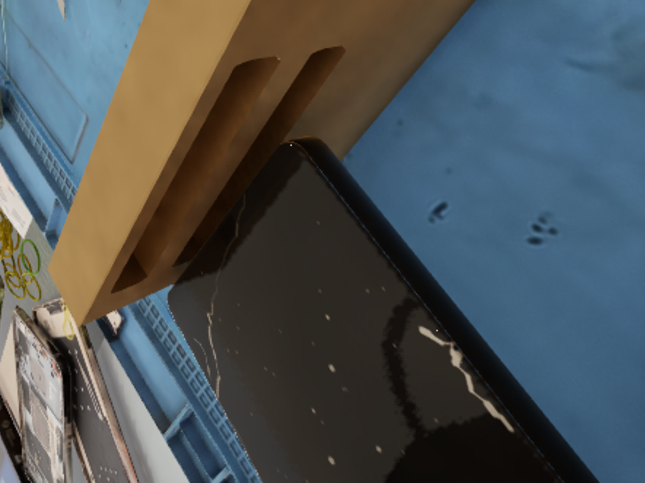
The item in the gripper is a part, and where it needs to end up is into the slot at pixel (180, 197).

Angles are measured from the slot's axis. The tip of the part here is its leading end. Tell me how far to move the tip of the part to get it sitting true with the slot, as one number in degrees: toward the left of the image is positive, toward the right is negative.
3°

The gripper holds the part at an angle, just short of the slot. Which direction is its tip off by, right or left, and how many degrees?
Right, 3 degrees

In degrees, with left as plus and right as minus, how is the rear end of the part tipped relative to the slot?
+3°

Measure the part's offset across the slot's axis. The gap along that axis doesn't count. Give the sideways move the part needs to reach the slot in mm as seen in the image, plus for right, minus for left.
-4.7 mm

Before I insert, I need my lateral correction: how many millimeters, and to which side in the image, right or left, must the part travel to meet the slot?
4.7 mm, left

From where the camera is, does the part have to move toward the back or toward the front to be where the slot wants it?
front
